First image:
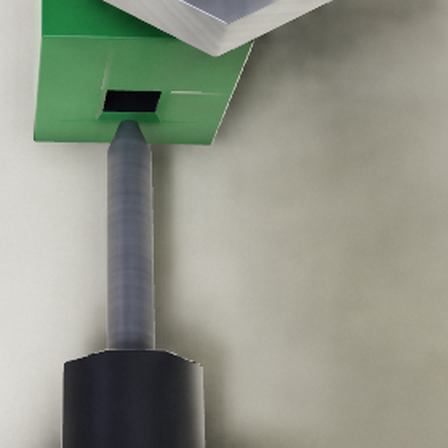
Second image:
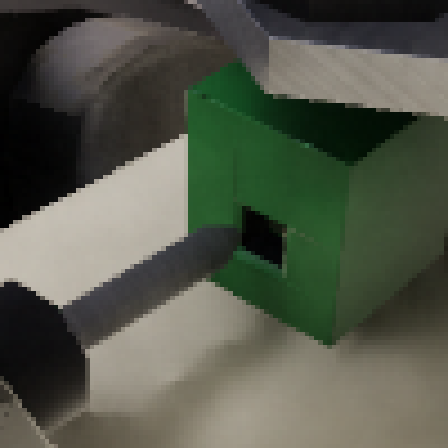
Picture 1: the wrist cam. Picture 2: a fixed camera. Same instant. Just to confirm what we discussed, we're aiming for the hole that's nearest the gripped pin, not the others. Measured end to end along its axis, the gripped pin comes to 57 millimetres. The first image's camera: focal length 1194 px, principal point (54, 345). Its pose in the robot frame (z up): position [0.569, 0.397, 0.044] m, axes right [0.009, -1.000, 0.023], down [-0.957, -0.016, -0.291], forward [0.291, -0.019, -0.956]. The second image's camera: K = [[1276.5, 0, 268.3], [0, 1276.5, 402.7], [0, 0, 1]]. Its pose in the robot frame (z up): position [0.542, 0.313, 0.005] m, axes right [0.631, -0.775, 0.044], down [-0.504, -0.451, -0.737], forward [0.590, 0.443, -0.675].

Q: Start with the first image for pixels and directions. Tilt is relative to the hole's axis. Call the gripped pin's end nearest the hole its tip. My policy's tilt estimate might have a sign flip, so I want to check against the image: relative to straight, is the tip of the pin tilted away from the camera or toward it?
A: The tip is tilted away from the camera.
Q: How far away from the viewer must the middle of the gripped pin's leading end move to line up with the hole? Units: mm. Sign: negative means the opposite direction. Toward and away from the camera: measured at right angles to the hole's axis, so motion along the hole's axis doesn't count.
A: 2.5
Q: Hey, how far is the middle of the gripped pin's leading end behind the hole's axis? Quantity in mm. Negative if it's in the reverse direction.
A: -2.5
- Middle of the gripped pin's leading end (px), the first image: (128, 122)
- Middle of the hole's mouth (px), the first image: (132, 104)
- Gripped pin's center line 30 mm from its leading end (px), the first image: (130, 377)
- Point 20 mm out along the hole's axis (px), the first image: (133, 270)
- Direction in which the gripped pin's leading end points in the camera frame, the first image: [0.01, -0.94, 0.34]
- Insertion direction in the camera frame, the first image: [0.01, -0.96, 0.27]
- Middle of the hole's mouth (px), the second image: (260, 239)
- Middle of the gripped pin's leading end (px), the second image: (237, 233)
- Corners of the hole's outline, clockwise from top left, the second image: (240, 206), (283, 227), (280, 273), (239, 251)
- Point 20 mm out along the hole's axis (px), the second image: (138, 325)
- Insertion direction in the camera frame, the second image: [0.63, -0.52, 0.58]
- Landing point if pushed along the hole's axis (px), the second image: (256, 219)
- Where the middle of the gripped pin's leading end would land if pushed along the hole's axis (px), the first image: (128, 94)
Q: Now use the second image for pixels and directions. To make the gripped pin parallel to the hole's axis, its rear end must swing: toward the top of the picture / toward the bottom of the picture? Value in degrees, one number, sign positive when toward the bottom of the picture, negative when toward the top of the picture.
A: 3
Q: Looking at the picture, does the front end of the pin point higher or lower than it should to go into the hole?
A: lower
